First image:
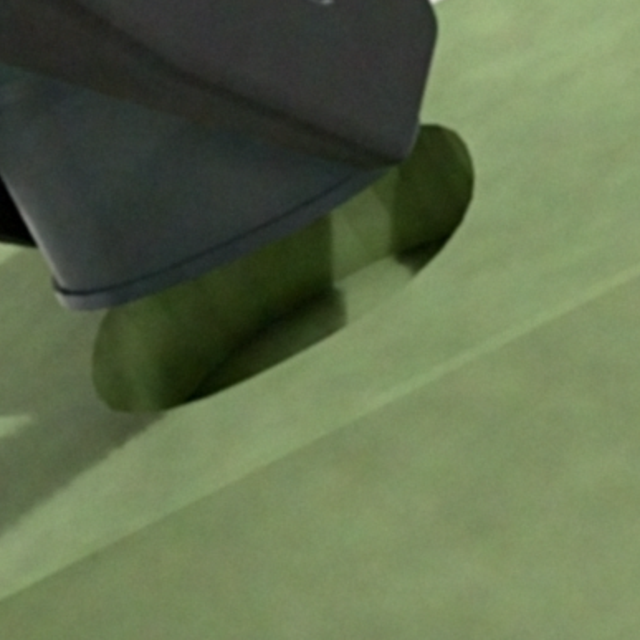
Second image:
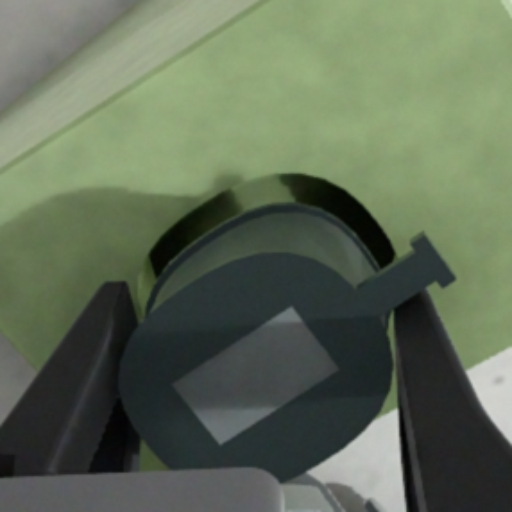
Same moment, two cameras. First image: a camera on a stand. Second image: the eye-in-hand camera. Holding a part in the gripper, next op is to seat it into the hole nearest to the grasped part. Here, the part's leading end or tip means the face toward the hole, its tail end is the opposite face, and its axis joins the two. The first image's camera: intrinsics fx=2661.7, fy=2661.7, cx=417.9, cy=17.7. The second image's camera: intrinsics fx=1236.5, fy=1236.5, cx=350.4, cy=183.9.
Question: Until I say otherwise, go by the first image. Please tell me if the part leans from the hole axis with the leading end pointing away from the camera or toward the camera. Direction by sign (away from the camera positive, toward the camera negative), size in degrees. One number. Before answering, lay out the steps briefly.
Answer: Leading end at [240, 203]
10 mm back along its center line: [186, 99]
If it were straight, that would be at [178, 110]
The difference has a component of 5.8 px away from the camera
At about 4.44 px/mm, that's 5.8 / 4.44 = 1.3 mm
Its tail end leans asin(1.3 / 10) = 7° that way, so its leading end points toward the camera
Final answer: -7
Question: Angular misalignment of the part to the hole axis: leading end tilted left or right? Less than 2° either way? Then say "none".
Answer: left
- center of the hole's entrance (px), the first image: [280, 262]
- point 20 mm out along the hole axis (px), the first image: [157, 76]
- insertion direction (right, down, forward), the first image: [0.48, 0.79, 0.38]
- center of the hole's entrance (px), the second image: [269, 287]
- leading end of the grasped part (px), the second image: [268, 313]
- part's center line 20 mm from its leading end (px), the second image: [255, 375]
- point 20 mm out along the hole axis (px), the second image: [262, 367]
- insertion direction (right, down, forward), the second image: [-0.02, -0.43, 0.90]
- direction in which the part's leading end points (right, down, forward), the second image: [0.01, -0.28, 0.96]
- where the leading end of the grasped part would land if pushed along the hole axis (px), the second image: [270, 288]
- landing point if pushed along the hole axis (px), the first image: [280, 263]
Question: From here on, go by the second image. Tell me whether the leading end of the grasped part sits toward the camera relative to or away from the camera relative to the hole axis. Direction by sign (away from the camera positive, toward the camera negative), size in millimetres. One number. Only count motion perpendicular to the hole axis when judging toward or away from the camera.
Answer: 0.1
